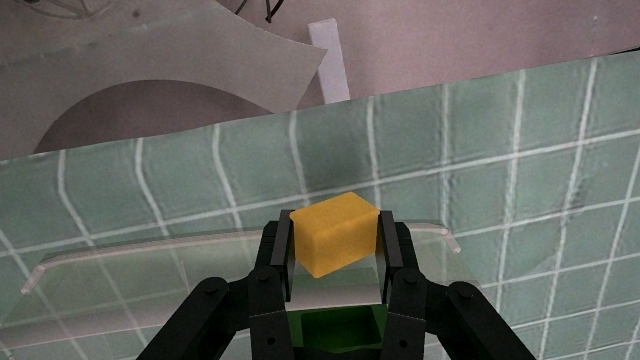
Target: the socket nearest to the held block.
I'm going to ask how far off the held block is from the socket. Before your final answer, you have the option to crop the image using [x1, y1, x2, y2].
[190, 100, 450, 360]
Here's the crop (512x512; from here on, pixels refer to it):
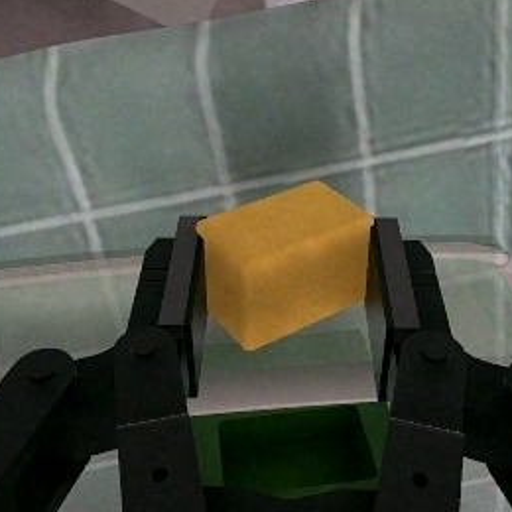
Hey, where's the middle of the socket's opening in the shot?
(294, 448)
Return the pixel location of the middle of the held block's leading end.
(284, 301)
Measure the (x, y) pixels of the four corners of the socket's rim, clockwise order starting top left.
(217, 420), (356, 404), (379, 478), (224, 497)
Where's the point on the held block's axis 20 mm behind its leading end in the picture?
(285, 232)
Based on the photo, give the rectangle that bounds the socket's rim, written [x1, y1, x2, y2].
[217, 404, 379, 497]
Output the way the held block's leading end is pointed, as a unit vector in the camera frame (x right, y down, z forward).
[0.01, 0.89, 0.46]
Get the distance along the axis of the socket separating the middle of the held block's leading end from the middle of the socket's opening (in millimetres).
35.3 mm
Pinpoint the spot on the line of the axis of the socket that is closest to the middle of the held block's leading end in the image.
(293, 338)
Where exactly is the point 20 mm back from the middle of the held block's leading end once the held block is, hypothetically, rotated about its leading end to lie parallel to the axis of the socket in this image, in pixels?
(283, 232)
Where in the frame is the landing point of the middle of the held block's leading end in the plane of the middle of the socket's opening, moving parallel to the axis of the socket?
(286, 408)
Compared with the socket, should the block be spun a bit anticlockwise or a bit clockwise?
clockwise
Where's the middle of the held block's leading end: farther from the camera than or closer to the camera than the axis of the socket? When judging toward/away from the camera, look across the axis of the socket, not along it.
Farther
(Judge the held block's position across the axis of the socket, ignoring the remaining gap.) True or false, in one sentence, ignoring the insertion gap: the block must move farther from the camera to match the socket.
False, it must not move farther from the camera.
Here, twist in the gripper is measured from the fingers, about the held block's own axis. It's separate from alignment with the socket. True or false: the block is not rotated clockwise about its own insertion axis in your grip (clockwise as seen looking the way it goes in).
True
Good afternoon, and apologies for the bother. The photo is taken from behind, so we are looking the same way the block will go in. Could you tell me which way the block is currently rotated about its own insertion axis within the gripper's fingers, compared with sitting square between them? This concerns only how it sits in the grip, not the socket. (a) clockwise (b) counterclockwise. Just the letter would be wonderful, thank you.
b
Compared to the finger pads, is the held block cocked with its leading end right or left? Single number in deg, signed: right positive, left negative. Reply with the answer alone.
0
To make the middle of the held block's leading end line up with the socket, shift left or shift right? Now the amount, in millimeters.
Right, 1.9 mm
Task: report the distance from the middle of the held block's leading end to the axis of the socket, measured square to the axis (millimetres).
13.2 mm
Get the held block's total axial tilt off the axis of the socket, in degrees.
1°
